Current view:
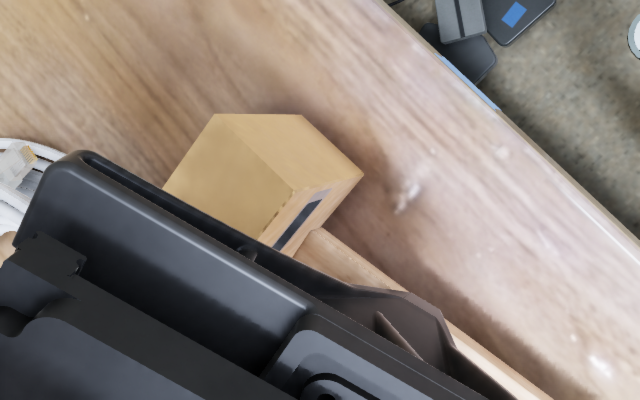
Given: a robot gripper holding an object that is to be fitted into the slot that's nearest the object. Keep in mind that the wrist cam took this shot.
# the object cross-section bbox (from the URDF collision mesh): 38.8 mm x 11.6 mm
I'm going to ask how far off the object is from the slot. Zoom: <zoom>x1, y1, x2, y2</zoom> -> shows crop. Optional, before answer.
<zoom>190, 140, 370, 320</zoom>
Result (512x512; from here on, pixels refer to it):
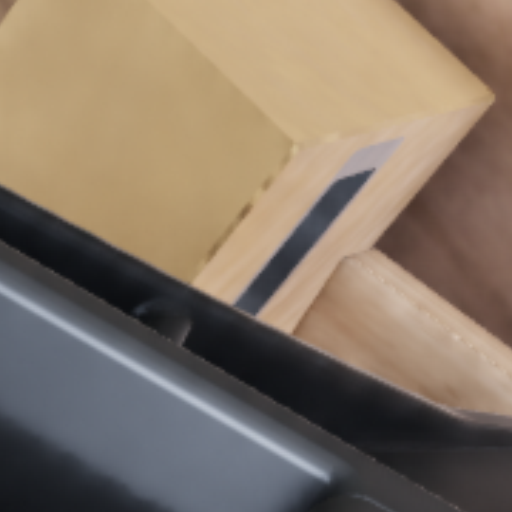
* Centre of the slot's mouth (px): [256, 297]
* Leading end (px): [267, 382]
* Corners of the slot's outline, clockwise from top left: [335, 180], [378, 167], [185, 400], [135, 425]
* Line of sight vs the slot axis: 78°
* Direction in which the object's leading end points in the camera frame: [-0.79, -0.58, 0.21]
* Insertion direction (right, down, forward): [-0.71, -0.68, 0.21]

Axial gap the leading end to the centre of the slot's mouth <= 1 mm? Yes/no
No
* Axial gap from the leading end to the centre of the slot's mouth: 7.7 mm
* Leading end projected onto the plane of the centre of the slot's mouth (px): [221, 336]

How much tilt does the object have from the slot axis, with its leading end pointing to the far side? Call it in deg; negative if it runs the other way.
+1

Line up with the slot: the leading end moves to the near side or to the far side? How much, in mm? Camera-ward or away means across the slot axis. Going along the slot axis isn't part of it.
2.1 mm to the near side

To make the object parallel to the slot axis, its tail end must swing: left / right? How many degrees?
7° left

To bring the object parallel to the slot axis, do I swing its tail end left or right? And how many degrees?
7° left

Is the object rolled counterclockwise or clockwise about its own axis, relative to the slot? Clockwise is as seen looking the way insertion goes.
Clockwise

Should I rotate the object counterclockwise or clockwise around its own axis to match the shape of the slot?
Counterclockwise
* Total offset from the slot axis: 6.4 mm
